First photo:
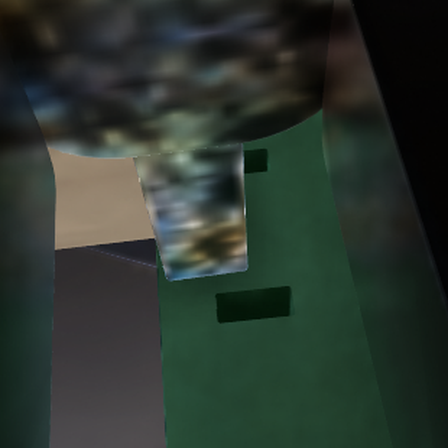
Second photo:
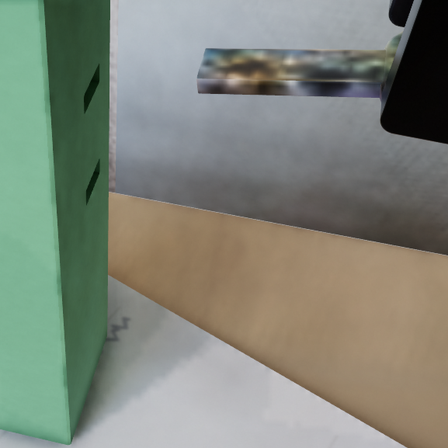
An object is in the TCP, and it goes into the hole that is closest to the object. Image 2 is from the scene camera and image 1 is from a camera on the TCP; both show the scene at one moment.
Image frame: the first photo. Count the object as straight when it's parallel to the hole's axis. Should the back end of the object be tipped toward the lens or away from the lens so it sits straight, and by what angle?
Away from the lens, 11°

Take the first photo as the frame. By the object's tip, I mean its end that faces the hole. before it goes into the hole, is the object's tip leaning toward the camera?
no

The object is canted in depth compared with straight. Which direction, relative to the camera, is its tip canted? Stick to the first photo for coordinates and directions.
Away from the camera

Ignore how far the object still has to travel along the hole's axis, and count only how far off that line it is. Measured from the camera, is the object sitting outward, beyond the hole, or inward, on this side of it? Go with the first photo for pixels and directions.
Inward

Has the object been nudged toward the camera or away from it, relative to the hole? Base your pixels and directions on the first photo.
Toward it

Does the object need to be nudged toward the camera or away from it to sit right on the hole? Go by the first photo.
Away from it

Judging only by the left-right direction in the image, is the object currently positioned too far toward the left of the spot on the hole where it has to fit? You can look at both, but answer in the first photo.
Yes

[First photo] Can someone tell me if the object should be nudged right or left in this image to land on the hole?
It should be nudged right.
